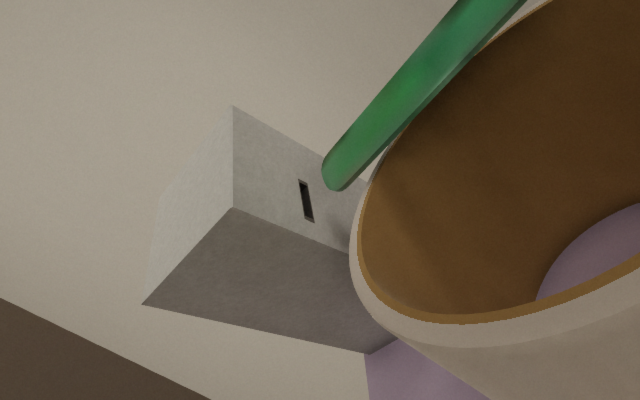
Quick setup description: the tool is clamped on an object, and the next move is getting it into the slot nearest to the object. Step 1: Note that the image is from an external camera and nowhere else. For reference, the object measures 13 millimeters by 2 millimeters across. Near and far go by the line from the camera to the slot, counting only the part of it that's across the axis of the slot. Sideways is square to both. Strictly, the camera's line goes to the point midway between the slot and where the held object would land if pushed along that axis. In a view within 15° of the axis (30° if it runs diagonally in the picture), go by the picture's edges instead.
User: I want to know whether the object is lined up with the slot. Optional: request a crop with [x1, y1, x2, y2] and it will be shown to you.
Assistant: [260, 50, 470, 260]
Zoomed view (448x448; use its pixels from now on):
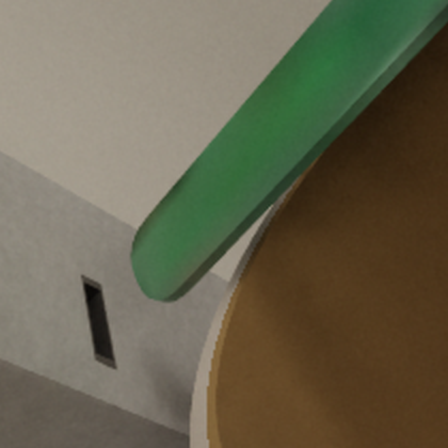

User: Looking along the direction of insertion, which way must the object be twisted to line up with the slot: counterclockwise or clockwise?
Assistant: clockwise

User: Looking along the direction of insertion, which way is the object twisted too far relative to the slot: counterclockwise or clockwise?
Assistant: counterclockwise

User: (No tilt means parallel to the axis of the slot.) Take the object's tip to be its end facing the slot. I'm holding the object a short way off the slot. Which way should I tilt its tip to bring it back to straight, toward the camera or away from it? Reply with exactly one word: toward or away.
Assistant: toward

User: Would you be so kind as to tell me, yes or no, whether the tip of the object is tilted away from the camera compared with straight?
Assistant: Yes

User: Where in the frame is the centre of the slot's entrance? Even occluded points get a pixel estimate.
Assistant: (98,320)

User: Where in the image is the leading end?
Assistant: (141,281)

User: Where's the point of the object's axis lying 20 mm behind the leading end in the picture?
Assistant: (232,181)

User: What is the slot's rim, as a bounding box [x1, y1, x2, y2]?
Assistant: [83, 281, 113, 361]

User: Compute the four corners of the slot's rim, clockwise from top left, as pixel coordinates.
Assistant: (83,281), (100,290), (113,361), (95,353)

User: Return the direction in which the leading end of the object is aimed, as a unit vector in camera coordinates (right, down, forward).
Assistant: [-0.57, 0.61, 0.55]

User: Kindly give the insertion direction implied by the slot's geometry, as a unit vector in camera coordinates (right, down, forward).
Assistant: [-0.65, 0.59, 0.48]

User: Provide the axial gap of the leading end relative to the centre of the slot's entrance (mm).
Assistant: 9.2

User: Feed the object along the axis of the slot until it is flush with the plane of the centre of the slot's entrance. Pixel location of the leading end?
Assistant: (100,320)

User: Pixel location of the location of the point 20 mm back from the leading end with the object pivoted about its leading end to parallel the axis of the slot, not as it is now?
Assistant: (243,186)
